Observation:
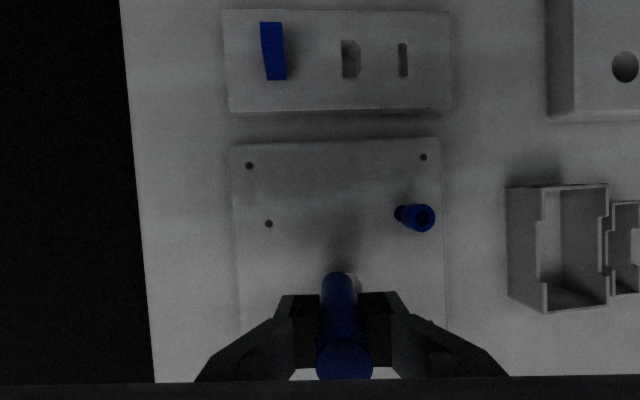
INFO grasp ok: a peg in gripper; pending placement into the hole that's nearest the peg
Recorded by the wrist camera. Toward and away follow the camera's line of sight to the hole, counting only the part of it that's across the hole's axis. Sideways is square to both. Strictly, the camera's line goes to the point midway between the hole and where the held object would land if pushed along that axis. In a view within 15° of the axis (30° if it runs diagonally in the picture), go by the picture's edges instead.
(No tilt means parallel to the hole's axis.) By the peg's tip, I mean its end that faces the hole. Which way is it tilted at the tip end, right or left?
right

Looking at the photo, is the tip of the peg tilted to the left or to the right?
To the right.

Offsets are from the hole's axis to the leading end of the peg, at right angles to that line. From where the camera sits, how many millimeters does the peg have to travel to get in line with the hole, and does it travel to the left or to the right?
3.8 mm, to the right

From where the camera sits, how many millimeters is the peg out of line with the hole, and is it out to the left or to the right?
3.8 mm, to the left

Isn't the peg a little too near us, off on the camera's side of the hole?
Yes

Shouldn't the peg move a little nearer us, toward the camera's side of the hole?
No
